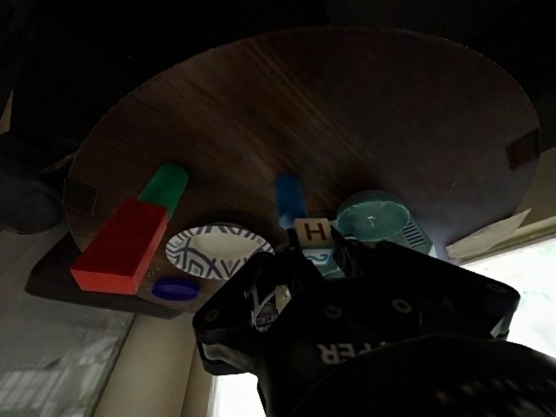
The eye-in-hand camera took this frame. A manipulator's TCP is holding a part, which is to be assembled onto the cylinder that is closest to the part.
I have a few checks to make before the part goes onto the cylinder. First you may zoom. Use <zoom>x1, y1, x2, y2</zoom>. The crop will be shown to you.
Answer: <zoom>260, 160, 370, 270</zoom>
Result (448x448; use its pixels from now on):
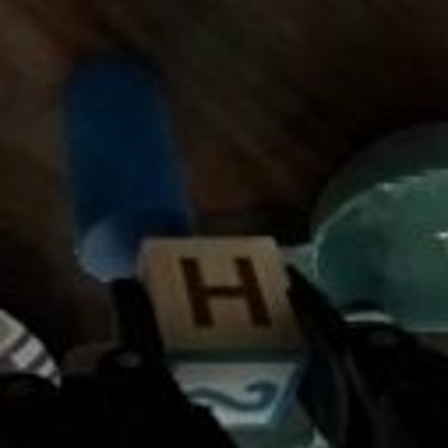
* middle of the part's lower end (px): (195, 277)
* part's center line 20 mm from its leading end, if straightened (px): (213, 351)
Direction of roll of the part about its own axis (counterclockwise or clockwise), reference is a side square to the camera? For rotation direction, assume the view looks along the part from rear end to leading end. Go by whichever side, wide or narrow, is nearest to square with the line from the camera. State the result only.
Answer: clockwise
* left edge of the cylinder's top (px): (77, 261)
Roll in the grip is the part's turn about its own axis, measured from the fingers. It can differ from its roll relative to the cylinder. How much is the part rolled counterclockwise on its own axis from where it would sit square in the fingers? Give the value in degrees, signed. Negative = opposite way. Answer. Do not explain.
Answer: -7
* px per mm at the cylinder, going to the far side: 2.7
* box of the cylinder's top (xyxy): [76, 207, 197, 286]
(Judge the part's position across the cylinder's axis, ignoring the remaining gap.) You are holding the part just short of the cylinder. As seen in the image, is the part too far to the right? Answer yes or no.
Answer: Yes
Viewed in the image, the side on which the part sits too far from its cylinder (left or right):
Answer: Right
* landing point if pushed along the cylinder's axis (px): (189, 250)
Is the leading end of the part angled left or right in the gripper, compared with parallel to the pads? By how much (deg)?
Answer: 0°
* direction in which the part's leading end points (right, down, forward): [-0.07, -0.70, 0.71]
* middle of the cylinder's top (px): (137, 249)
